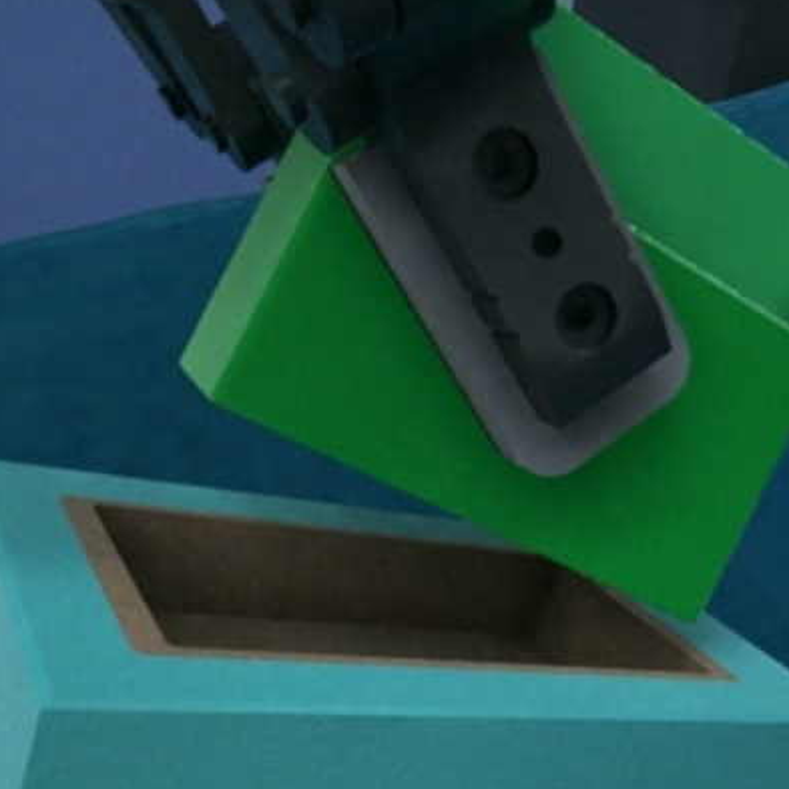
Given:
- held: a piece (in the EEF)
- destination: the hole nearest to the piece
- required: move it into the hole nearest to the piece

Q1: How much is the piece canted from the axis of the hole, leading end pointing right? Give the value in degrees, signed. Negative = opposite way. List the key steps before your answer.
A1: Leading end at [434, 493]
50 mm back along its center line: [624, 115]
If it were straight, that would be at [562, 71]
The difference has a component of 74.3 px right
At about 8.75 px/mm, that's 74.3 / 8.75 = 8.5 mm
Its rear end leans asin(8.5 / 50) = 10° that way, so its leading end points left
Answer: -10
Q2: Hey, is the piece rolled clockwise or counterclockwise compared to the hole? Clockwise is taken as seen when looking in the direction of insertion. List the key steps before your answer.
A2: Across its leading end, its midline runs from [191, 380] to [636, 588]
Matched to the hole, that would run from [203, 390] to [612, 573]
So it's rolled about 11° clockwise
Answer: clockwise
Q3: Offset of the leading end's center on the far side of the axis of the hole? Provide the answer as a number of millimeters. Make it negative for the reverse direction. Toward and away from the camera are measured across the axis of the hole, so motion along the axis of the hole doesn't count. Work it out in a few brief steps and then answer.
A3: Leading end at [434, 493], hole at [411, 591]
Gap along the axis ≈ 10.4 mm
Pushed straight in, it lands at [409, 575]
Its miss has a component of 14.8 px to the far side
Scale that way ≈ 2.79 px/mm
Offset = 14.8 / 2.79 = 5.3 mm
Answer: +5.3
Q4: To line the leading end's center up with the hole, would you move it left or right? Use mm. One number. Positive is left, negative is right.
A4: -0.8
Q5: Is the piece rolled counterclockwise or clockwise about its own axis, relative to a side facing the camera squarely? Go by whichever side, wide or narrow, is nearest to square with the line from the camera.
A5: counterclockwise
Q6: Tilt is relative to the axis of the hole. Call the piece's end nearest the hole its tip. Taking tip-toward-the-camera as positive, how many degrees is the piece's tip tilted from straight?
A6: 10 degrees
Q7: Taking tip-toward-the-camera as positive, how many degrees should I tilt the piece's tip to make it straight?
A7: -10 degrees
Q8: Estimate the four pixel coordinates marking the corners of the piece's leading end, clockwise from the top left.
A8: [177, 363], [585, 555], [698, 627], [209, 402]
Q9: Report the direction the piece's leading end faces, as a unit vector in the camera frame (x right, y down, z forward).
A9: [-0.45, 0.89, -0.01]
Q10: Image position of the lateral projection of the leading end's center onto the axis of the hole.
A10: [437, 506]
